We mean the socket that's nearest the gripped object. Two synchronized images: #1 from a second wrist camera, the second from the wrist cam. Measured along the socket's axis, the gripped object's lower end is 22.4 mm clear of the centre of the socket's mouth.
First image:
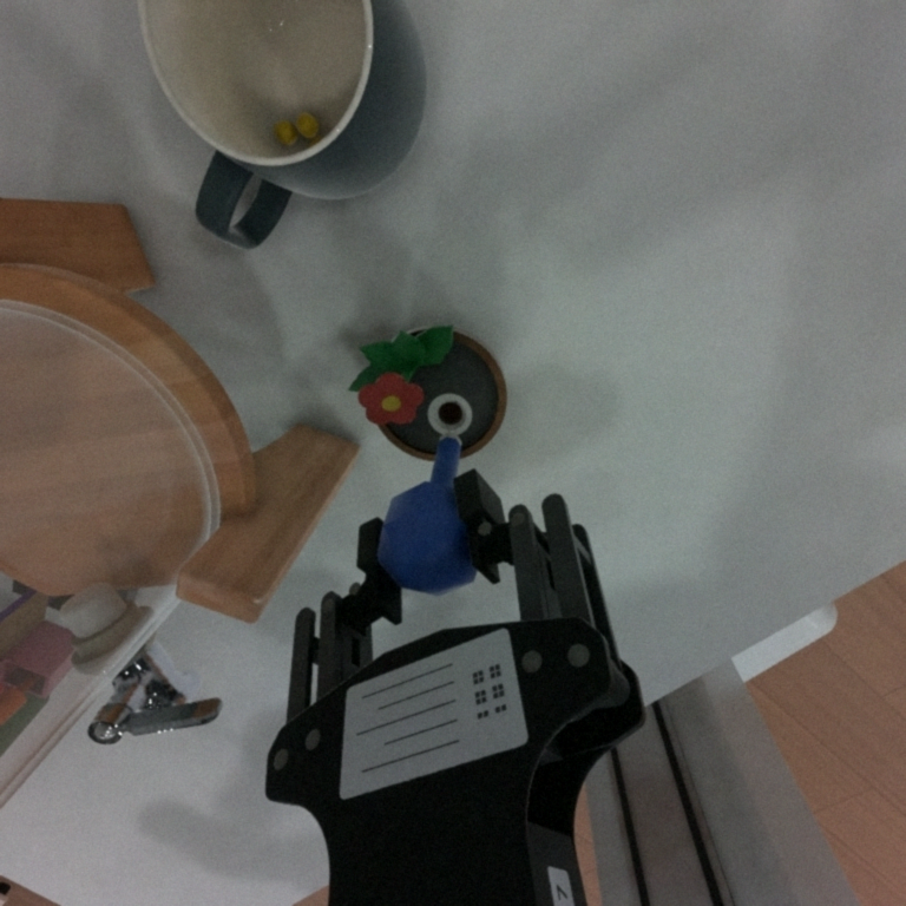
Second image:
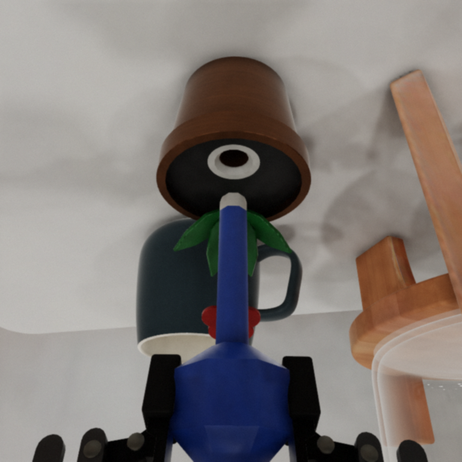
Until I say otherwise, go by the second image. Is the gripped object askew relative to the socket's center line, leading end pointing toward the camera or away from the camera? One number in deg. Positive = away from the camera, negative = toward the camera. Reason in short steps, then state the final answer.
Leading end at (233, 199)
50 mm back along its center line: (232, 323)
If it were straight, that would be at (230, 326)
The difference has a component of 2.7 px toward the camera
At about 1.04 px/mm, that's 2.7 / 1.04 = 2.6 mm
Its rear end leans asin(2.6 / 50) = 3° that way, so its leading end points away from the camera
Final answer: +3
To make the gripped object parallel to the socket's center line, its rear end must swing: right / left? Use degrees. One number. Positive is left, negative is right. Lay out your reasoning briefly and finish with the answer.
Leading end at (233, 199)
50 mm back along its center line: (232, 323)
If it were straight, that would be at (230, 326)
The difference has a component of 1.6 px right
At about 3.16 px/mm, that's 1.6 / 3.16 = 0.5 mm
Its rear end leans asin(0.5 / 50) = 1° that way, so its leading end points left
Final answer: +1
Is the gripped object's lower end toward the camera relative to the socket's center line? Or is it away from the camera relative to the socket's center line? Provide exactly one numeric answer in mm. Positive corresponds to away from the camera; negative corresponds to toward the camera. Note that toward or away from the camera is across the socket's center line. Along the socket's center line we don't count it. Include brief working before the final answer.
The second image: leading end at (233, 199), socket at (233, 162)
The first image: leading end at (450, 440), socket at (449, 415)
Let g be the gap along the axis, d the offset away from the second image's camera, and s the offset to the right in the second image
s ≈ 0.1 mm
In the second image it looks 13.7 mm out along the axis: 0.76 g + 0.65 d = 13.7
In the first image it looks 11.2 mm out along the axis: 0.35 g - 0.64 d + 0.68 s = 11.2
Solving: g = 22.4 mm, d = -5.1 mm
Final answer: -5.1
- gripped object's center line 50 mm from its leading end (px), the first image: (439, 499)
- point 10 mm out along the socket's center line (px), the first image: (447, 422)
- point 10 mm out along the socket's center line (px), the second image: (233, 181)
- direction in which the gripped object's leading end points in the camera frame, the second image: [0.01, -0.82, 0.57]
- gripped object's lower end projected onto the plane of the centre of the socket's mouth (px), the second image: (234, 154)
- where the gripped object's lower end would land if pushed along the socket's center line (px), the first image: (454, 423)
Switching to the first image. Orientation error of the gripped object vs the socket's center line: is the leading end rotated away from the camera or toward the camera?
toward
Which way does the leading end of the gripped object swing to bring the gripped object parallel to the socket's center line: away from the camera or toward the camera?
away
